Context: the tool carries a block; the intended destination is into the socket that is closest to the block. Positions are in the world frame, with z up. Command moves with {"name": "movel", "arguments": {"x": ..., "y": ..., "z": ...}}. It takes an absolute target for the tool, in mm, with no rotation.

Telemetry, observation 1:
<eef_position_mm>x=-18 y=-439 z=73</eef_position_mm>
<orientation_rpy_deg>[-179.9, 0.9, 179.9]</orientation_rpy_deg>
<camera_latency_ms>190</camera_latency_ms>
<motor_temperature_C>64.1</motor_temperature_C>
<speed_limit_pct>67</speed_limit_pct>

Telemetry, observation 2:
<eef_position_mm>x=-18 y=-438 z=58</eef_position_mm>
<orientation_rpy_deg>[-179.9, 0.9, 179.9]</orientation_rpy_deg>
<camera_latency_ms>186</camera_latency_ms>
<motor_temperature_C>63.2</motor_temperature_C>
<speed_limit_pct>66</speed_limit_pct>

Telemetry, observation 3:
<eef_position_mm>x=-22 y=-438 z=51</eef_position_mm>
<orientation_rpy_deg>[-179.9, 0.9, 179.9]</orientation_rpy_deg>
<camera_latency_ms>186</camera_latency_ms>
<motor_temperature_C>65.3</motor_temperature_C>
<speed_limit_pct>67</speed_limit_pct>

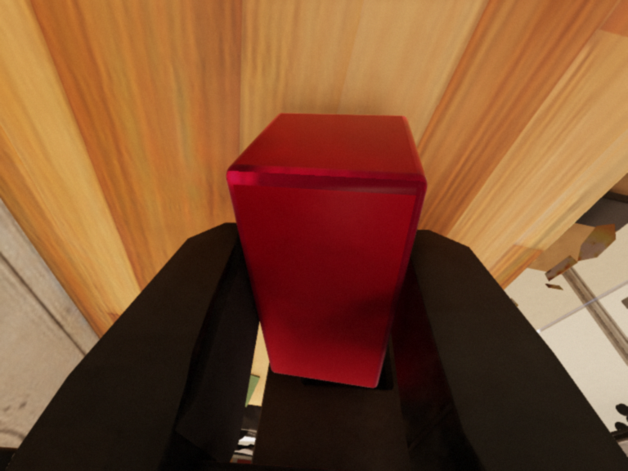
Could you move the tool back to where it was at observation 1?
{"name": "movel", "arguments": {"x": -18, "y": -439, "z": 73}}
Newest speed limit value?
67%
